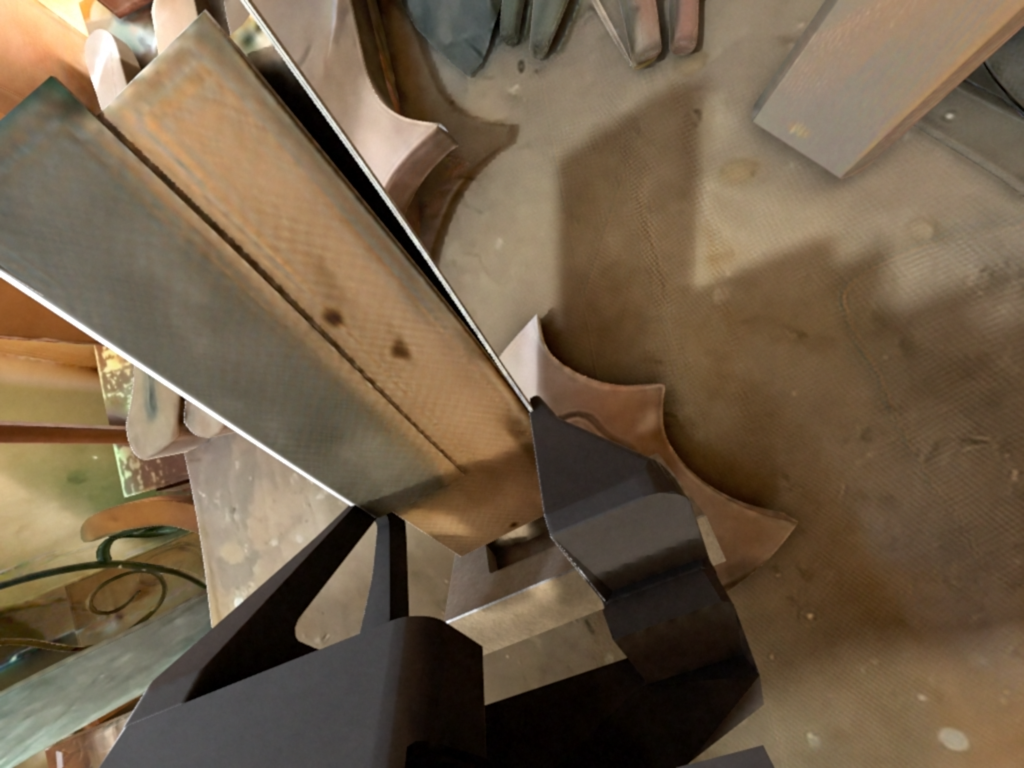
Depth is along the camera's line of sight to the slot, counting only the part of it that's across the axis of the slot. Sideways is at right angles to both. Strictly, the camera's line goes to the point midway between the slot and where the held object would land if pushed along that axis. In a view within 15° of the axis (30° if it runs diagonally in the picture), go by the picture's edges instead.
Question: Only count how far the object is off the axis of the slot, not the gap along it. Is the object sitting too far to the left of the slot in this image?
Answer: Yes

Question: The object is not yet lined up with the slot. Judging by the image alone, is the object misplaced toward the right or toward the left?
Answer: Toward the left

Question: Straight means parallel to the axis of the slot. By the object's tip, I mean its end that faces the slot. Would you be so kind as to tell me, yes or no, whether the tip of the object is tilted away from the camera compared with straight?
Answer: Yes
